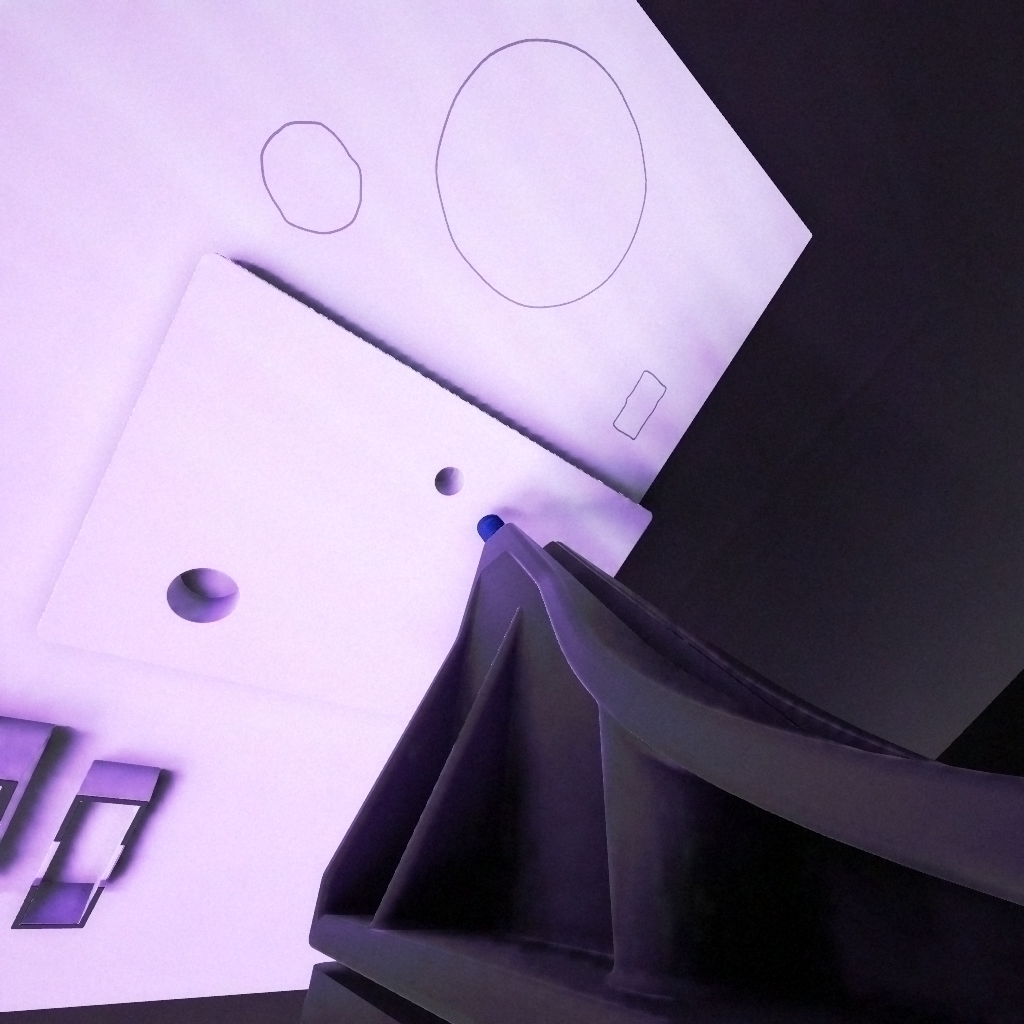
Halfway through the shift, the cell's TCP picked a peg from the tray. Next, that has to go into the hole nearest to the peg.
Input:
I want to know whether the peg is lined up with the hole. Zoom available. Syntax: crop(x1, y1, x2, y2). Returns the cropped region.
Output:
crop(410, 430, 550, 570)
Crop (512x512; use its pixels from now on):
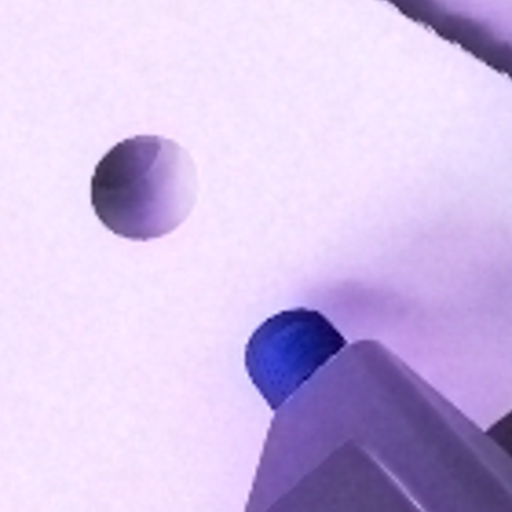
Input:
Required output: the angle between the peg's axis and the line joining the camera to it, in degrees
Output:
30°
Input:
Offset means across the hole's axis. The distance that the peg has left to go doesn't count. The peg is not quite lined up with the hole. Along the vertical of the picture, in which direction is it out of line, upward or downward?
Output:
Downward
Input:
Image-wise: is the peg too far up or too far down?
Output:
Too far down
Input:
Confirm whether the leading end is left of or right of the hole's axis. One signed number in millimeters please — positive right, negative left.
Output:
+9
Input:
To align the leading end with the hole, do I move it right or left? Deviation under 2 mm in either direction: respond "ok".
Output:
Left
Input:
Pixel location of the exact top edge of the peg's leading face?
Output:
x=289, y=305
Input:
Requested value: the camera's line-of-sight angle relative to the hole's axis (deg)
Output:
22°
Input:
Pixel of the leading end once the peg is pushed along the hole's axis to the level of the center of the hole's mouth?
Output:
x=255, y=306
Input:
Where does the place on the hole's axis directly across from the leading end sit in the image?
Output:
x=175, y=228
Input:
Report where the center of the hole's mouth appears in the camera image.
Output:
x=146, y=188
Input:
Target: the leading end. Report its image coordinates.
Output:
x=289, y=350
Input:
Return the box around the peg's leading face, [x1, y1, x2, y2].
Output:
[242, 305, 336, 394]
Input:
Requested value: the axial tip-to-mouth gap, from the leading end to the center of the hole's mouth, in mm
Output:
10 mm
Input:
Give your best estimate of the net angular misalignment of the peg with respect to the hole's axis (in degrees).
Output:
1°
